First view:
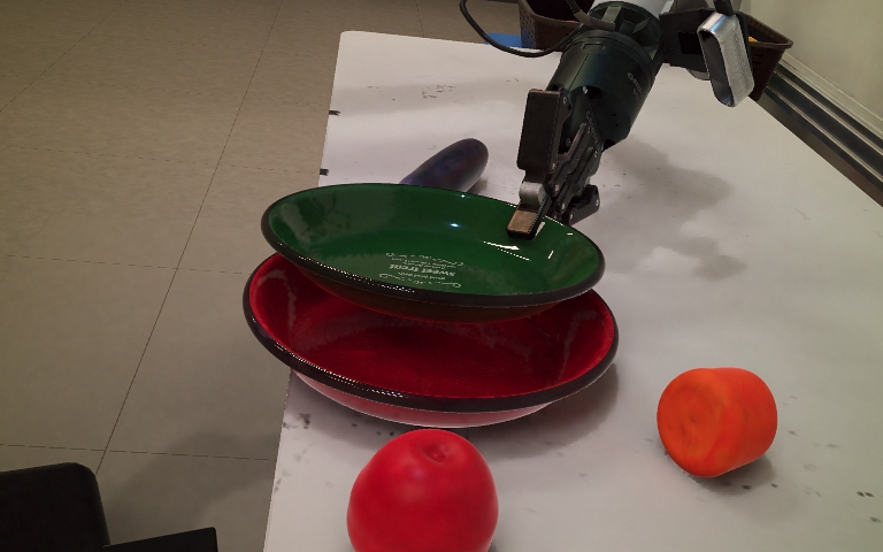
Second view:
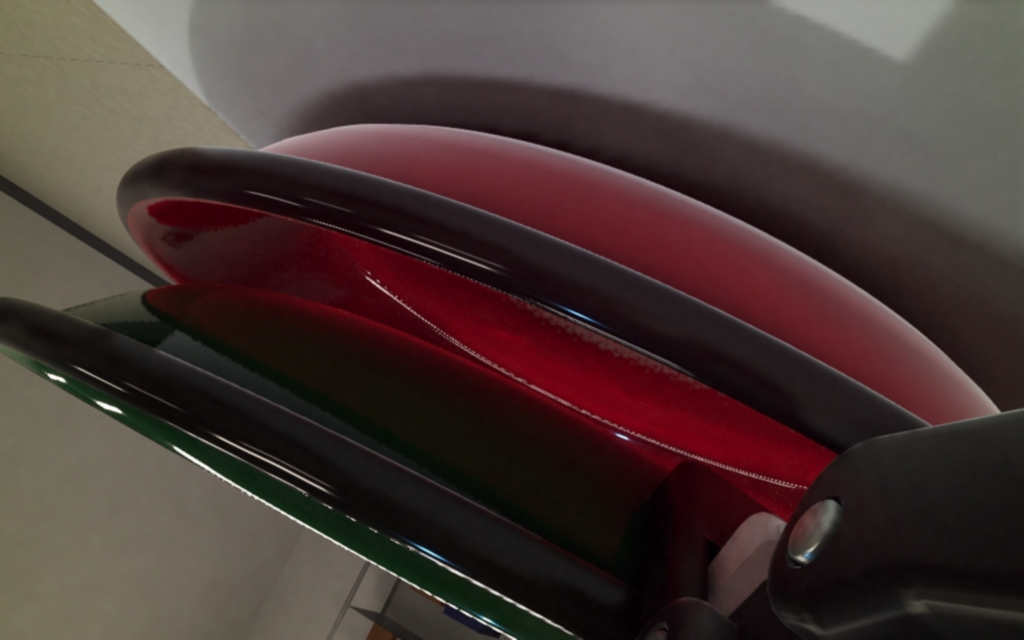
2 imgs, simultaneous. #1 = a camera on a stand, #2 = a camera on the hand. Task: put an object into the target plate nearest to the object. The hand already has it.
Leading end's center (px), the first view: x=429, y=276
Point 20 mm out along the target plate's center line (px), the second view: x=528, y=531
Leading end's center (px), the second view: x=508, y=474
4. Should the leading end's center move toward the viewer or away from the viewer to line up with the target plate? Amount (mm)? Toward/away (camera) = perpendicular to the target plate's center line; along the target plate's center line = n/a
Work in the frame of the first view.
Toward, 15.4 mm
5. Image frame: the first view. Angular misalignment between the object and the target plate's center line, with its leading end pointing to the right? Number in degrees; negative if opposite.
-1
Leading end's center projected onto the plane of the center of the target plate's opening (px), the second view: x=526, y=437
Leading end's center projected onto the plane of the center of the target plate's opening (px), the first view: x=427, y=290
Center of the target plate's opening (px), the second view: x=560, y=461
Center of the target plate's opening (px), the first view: x=433, y=301
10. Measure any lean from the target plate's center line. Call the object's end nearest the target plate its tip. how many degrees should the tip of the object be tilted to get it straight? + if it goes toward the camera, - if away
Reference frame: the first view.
-5°
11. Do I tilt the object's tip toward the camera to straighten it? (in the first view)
No.
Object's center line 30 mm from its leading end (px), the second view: x=451, y=588
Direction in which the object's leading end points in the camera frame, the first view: [-0.13, 0.93, 0.34]
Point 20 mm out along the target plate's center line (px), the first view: x=437, y=273
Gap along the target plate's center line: 10.3 mm
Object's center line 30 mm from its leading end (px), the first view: x=435, y=234
